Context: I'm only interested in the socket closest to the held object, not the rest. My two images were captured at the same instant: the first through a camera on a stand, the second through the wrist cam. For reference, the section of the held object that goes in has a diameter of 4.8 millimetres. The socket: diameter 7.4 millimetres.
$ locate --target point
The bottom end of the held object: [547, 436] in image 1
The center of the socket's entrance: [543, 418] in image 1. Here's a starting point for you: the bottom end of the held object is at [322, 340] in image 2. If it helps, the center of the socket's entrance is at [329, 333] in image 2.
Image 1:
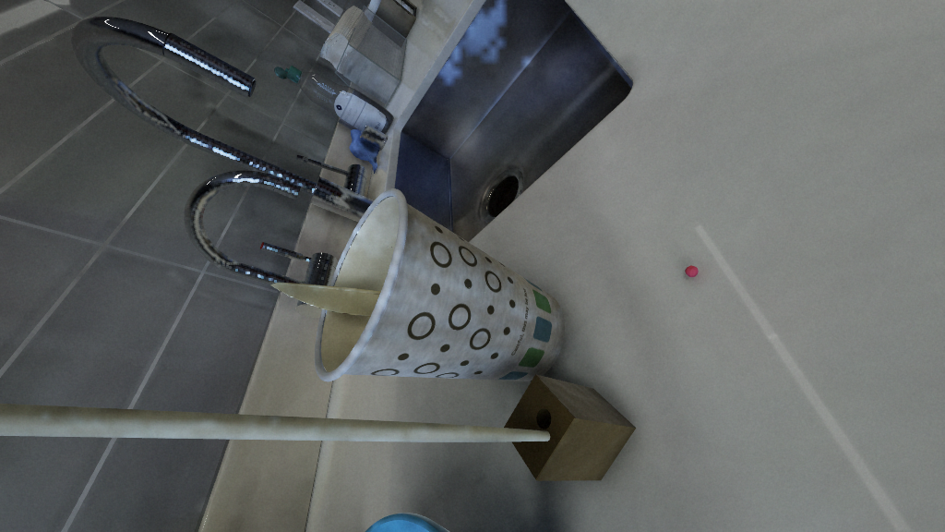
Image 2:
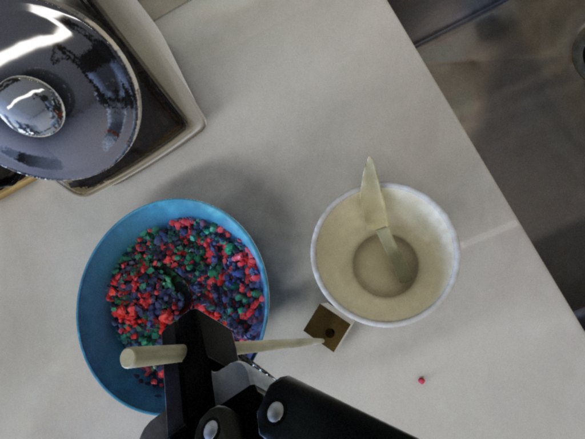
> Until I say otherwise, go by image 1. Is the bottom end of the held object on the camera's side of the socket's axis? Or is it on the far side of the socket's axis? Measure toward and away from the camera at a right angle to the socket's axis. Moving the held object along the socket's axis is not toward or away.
Camera's side

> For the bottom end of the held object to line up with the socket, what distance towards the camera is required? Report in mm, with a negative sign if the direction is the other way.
-4.9

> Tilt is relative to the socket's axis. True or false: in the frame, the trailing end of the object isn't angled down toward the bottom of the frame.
False

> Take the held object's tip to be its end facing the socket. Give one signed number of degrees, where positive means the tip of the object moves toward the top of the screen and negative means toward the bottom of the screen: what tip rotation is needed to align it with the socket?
-3

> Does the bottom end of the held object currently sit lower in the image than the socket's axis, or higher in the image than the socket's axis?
Lower

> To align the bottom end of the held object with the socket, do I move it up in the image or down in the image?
Up

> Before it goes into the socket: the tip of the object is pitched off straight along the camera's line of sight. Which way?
Toward the lens
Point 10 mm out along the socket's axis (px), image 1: [525, 416]
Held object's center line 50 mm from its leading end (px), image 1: [424, 432]
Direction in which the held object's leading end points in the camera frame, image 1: [0.84, 0.27, 0.47]
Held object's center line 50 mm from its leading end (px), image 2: [305, 342]
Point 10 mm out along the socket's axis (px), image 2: [328, 334]
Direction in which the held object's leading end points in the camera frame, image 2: [0.30, 0.27, 0.92]
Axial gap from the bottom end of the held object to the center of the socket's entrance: 3.3 mm
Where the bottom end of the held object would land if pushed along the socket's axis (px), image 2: [323, 340]
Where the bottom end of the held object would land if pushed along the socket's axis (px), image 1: [553, 436]

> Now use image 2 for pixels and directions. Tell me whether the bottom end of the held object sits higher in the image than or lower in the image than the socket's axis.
Lower

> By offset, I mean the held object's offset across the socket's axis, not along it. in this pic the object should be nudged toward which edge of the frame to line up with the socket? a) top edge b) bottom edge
a
